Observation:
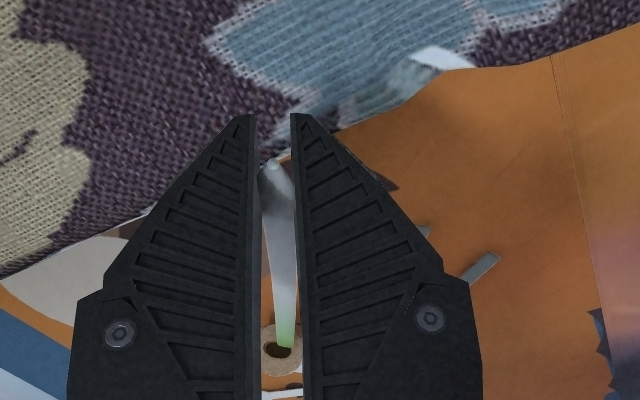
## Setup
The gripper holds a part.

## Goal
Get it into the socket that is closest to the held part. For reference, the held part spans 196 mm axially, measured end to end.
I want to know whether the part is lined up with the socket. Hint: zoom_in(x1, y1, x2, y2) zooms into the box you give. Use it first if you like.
zoom_in(240, 280, 340, 380)
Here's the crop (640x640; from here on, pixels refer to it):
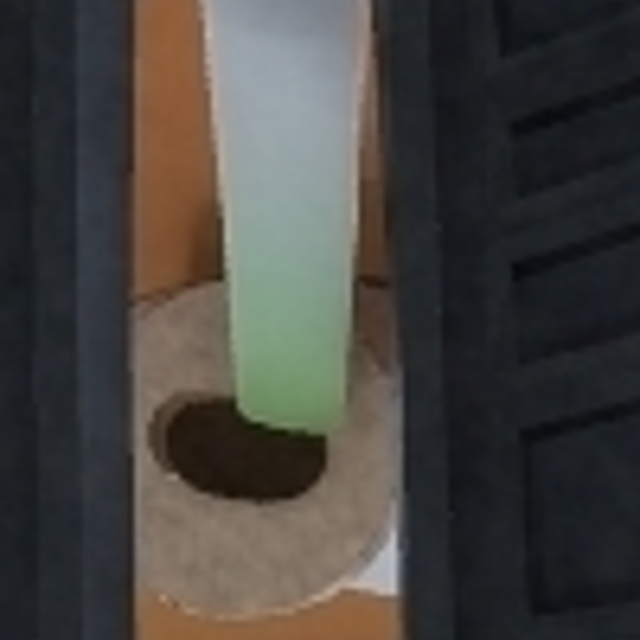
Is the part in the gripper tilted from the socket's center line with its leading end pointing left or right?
Left
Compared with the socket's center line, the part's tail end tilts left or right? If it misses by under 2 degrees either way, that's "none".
Right
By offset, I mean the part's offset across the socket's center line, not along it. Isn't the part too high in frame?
Yes
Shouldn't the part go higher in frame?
No
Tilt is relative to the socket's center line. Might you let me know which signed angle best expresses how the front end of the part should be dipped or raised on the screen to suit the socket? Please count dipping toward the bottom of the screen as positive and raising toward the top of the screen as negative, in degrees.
-7.9°
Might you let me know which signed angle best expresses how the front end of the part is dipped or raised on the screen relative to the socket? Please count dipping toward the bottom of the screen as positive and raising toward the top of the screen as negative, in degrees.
+7.9°
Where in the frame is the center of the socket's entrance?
[237, 447]
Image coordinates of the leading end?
[290, 414]
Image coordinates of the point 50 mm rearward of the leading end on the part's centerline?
[282, 278]
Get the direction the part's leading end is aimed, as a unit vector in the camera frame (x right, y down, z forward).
[-0.04, 0.41, 0.91]
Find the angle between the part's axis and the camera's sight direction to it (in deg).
10.2 degrees
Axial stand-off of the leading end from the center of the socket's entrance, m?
Unclear when looking along the axis: probably 0.0000 to 0.0200 m. A look from the side would help.
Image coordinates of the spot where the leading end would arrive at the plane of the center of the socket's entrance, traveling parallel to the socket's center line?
[291, 415]
